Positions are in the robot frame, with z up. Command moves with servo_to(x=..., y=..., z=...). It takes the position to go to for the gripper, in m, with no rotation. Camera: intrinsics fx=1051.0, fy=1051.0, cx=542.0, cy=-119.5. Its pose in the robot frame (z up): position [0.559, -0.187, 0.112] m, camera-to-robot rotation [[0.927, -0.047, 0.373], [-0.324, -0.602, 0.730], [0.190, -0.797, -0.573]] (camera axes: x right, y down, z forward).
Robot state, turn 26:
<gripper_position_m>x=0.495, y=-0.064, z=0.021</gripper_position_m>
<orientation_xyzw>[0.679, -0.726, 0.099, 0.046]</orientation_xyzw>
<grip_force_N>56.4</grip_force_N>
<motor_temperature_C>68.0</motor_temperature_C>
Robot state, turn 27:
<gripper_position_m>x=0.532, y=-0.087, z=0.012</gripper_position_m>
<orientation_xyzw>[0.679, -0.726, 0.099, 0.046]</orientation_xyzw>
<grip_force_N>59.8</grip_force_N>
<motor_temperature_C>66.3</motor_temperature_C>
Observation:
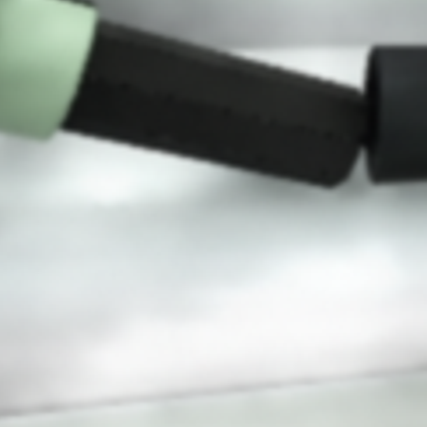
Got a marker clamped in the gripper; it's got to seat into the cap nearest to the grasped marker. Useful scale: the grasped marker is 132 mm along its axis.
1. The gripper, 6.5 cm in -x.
servo_to(x=0.467, y=-0.087, z=0.012)
